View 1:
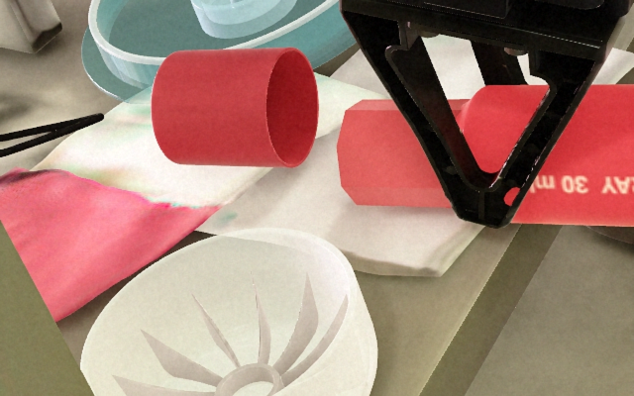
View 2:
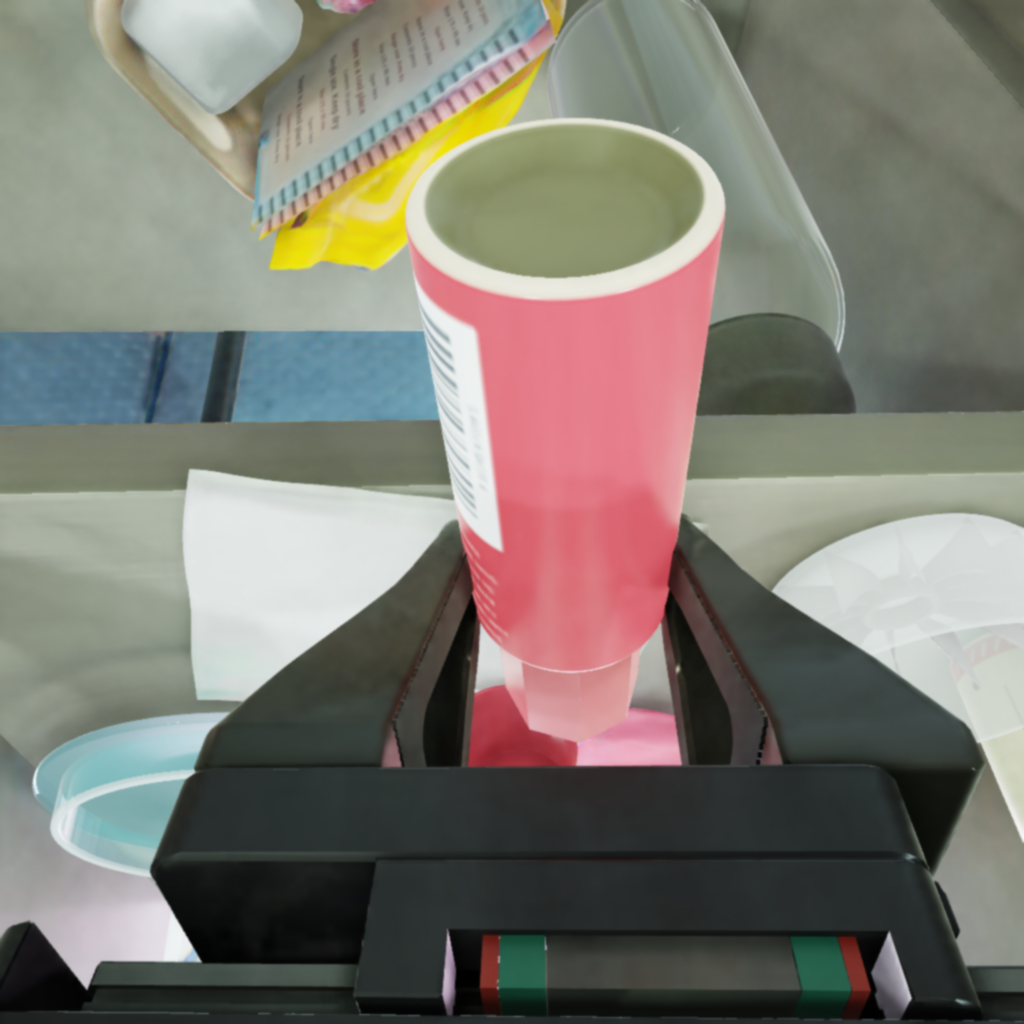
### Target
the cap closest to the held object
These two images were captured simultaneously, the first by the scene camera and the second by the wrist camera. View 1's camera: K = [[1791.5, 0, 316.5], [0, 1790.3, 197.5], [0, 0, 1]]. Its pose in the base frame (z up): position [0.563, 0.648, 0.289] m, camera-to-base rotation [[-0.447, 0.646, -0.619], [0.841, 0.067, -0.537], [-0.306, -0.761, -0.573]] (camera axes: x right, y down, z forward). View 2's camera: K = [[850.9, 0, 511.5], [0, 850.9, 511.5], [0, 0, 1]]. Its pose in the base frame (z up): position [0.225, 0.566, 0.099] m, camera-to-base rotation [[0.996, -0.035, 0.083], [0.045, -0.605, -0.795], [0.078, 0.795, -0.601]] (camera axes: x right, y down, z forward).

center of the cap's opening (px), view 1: (292, 107)
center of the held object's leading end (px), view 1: (359, 152)
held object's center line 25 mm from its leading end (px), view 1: (445, 153)
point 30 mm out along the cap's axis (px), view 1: (390, 107)
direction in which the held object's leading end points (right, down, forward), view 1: [-0.89, -0.02, 0.45]
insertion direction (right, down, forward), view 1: [-0.90, -0.02, 0.44]
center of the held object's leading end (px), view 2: (571, 680)
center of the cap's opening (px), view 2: (506, 748)
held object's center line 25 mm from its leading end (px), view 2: (570, 619)
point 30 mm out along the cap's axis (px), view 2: (494, 689)
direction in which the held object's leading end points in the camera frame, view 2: [0.06, 0.62, 0.78]
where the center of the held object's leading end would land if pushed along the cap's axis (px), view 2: (574, 732)
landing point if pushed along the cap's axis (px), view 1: (274, 151)
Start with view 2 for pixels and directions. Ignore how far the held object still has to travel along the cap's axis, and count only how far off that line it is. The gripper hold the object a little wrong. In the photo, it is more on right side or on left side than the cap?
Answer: Right side
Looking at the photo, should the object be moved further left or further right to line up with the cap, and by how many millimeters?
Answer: Further left, 17 mm
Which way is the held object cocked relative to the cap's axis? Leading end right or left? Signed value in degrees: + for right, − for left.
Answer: -0.7
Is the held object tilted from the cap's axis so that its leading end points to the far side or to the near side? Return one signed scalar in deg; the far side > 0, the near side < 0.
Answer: 0.5
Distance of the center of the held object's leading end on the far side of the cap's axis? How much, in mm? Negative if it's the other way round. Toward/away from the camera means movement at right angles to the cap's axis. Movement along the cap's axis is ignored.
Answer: 2
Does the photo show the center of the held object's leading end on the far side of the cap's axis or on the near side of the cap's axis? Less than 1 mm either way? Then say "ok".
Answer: far side
